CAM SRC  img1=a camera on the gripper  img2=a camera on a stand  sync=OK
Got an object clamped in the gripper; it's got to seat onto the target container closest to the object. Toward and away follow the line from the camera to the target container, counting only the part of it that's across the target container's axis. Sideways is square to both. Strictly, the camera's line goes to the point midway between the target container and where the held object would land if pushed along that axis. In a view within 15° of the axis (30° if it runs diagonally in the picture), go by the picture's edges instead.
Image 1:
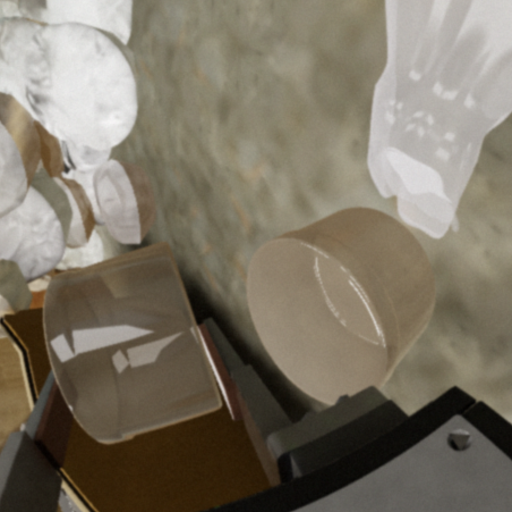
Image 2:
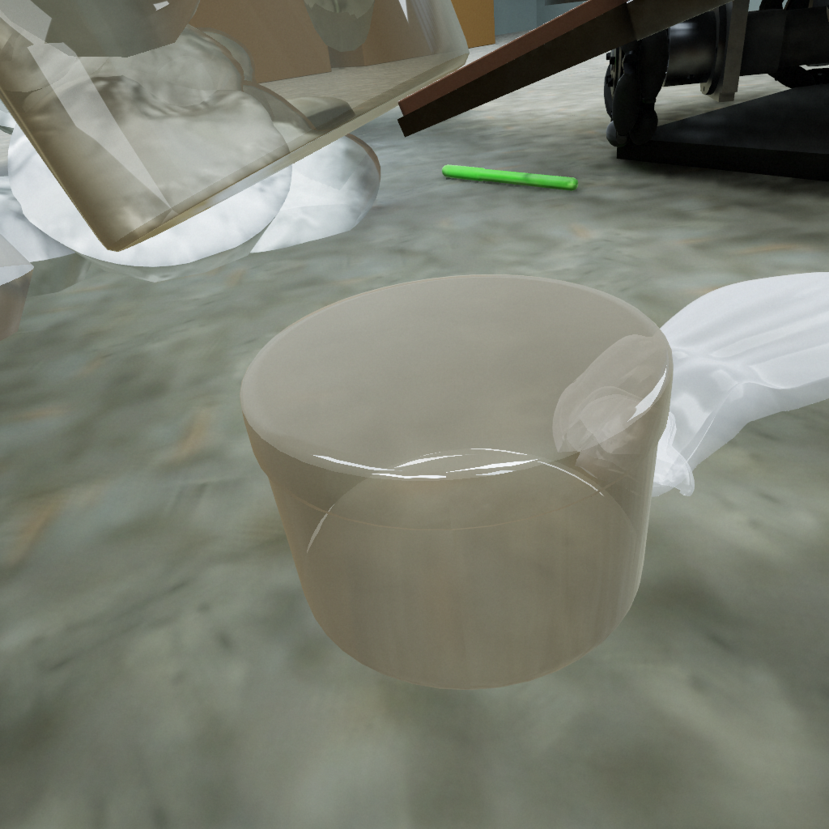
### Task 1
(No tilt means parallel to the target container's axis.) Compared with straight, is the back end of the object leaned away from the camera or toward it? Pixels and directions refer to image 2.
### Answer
Away from the camera
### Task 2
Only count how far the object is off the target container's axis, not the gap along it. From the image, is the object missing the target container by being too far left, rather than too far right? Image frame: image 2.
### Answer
Yes
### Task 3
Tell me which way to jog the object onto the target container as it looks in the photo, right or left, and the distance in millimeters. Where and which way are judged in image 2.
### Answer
Right, 29 millimeters
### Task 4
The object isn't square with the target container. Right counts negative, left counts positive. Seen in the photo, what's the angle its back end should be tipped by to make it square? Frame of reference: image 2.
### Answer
-19°
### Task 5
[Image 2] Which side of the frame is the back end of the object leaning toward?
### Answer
Left
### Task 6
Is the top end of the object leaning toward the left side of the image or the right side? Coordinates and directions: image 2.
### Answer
Left side
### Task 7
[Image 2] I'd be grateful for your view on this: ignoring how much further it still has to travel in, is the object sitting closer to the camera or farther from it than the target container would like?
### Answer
farther
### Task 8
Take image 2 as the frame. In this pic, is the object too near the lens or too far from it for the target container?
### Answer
Too far
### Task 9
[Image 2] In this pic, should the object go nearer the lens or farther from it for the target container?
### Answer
Nearer
